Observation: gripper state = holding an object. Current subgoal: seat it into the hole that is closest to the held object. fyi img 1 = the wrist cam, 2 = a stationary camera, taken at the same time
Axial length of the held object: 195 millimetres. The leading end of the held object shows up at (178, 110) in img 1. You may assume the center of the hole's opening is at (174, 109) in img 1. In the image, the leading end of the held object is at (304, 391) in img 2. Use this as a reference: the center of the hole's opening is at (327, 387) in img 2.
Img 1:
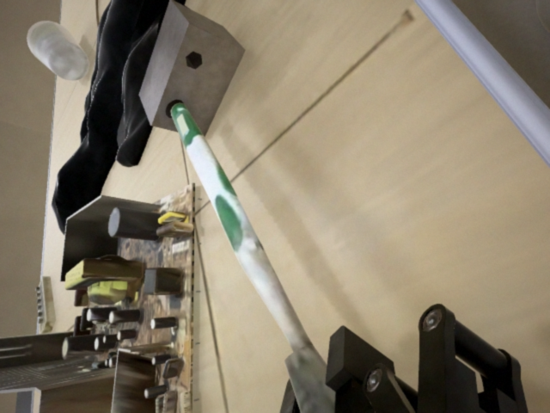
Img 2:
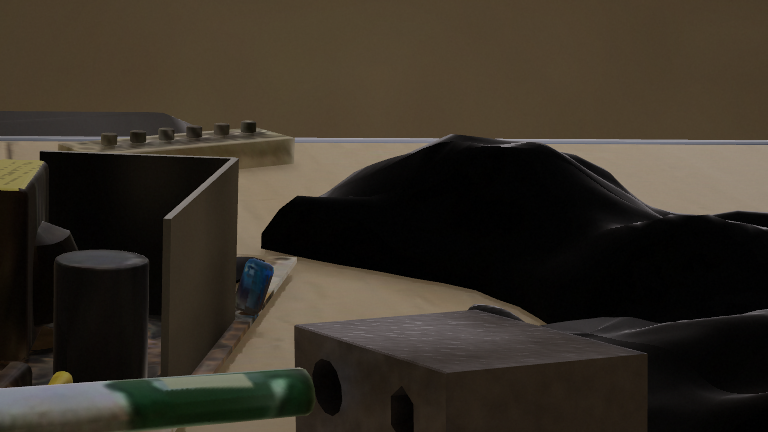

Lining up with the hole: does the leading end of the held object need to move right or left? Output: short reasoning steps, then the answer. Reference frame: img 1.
Leading end at (178, 110), hole at (174, 109)
Gap along the axis ≈ 5.9 mm
Pushed straight in, it lands at (176, 105)
Its miss has a component of 2.4 px right
Scale that way ≈ 1.6 px/mm
Offset = 2.4 / 1.6 = 1.5 mm
Final answer: left
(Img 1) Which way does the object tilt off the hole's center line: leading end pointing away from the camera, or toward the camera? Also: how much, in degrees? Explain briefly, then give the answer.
If it were straight, the object would be seen about 32° from end-on
It's seen about 30° from end-on
Its back end leans 32 - 30 = 2° toward the camera, so its leading end points away from the camera
Final answer: 2° away
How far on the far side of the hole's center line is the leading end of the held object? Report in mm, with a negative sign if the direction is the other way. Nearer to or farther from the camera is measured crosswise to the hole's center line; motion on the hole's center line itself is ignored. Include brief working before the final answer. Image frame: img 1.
Img 1: leading end at (178, 110), hole at (174, 109)
Img 2: leading end at (304, 391), hole at (327, 387)
Let g be the gap along the axis, d the offset away from img 1's camera, and s the offset to the right in img 1
s ≈ 1.5 mm
In img 1 it looks 1.7 mm out along the axis: 0.52 g + 0.85 d - 0.01 s = 1.7
In img 2 it looks 4.5 mm out along the axis: 0.91 g + 0.35 d - 0.22 s = 4.5
Solving: g = 5.9 mm, d = -1.6 mm
Final answer: -1.6
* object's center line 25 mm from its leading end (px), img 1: (189, 131)
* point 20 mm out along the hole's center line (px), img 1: (183, 126)
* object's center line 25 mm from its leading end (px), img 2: (184, 401)
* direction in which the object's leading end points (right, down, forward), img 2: [0.88, -0.04, 0.47]
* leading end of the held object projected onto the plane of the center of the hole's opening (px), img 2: (332, 388)
